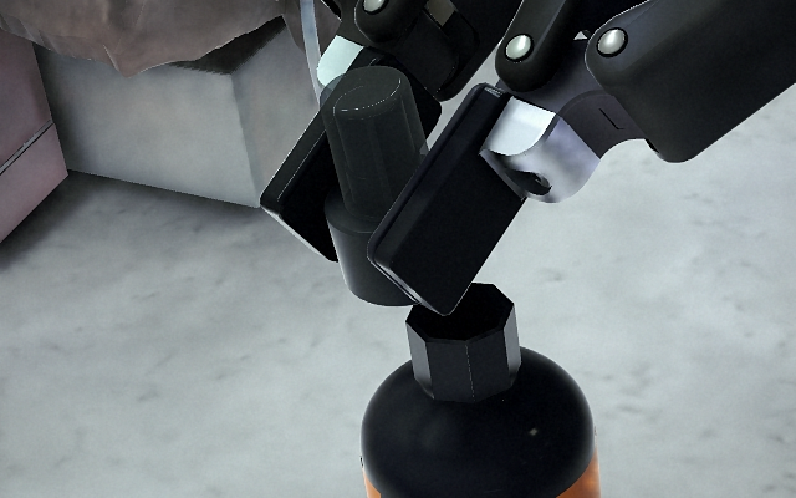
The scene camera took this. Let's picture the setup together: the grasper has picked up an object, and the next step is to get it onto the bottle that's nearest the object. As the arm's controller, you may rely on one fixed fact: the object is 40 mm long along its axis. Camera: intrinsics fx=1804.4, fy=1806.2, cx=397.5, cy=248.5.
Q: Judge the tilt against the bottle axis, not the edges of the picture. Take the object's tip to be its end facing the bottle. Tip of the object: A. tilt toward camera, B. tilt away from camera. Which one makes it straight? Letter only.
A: A

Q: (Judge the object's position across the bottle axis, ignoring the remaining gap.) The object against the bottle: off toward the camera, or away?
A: away

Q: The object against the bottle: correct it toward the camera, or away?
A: toward the camera

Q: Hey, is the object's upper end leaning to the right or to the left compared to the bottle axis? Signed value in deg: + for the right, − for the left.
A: -5

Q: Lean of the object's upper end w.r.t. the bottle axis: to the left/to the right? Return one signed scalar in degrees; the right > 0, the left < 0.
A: -5

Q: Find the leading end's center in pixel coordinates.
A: (410, 265)

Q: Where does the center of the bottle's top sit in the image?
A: (459, 312)

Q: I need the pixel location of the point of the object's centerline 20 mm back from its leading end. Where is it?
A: (387, 180)

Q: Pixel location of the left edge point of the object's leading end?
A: (344, 279)

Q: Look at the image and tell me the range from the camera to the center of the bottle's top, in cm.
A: 34.3 cm

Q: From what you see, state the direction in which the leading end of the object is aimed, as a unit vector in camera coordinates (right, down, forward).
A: [0.21, 0.78, 0.58]

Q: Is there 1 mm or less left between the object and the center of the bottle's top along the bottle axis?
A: No

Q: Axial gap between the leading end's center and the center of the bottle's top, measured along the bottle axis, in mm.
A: 8.4 mm

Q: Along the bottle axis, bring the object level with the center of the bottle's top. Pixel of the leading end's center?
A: (416, 300)
